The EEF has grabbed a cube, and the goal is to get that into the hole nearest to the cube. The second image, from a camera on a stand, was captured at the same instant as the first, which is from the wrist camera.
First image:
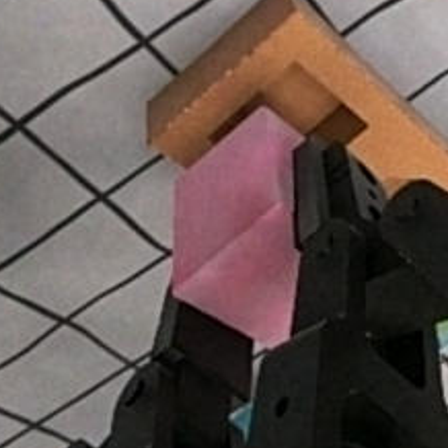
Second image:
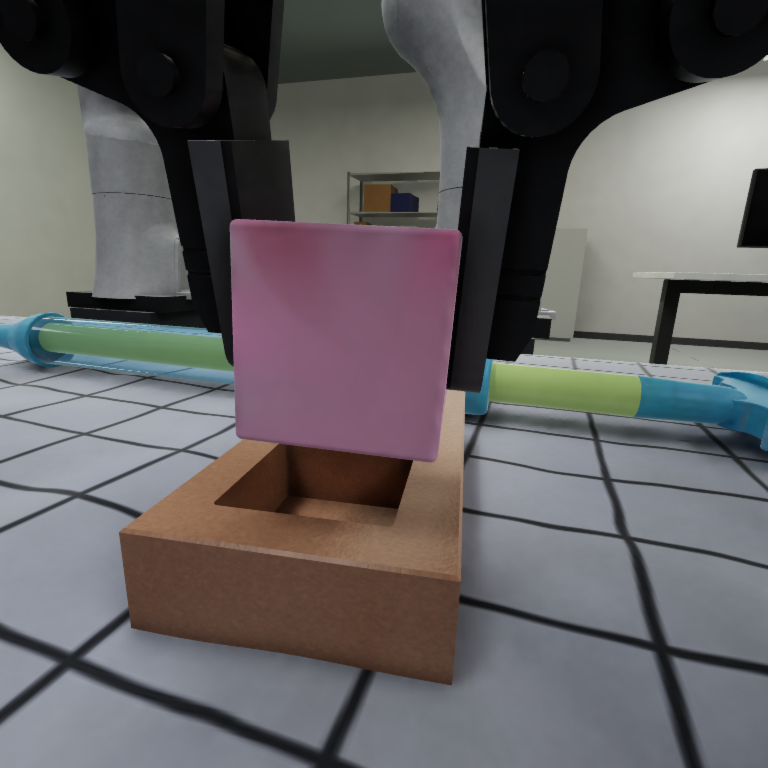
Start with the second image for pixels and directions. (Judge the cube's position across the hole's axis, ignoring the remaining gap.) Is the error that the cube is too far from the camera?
No
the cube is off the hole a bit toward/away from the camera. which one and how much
toward, 10.2 mm
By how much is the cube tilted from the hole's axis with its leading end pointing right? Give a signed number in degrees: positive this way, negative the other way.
-1
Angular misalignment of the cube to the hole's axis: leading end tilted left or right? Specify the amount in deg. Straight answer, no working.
Left, 1 degree
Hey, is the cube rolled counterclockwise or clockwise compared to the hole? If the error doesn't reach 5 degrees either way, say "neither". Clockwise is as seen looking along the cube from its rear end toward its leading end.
neither
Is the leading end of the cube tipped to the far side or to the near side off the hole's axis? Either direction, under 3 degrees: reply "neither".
neither
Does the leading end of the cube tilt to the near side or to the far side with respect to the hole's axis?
Far side
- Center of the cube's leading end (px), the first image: (262, 175)
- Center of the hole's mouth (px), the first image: (290, 131)
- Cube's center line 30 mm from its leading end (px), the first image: (278, 267)
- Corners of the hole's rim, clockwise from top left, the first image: (204, 138), (294, 59), (370, 126), (287, 196)
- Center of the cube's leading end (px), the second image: (357, 415)
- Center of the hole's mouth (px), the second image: (329, 473)
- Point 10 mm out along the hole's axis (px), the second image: (329, 431)
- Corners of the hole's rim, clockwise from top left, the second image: (211, 504), (286, 436), (416, 449), (393, 527)
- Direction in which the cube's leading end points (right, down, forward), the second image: [-0.06, 0.96, 0.28]
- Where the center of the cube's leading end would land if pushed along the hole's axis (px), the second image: (355, 494)
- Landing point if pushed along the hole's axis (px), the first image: (252, 135)
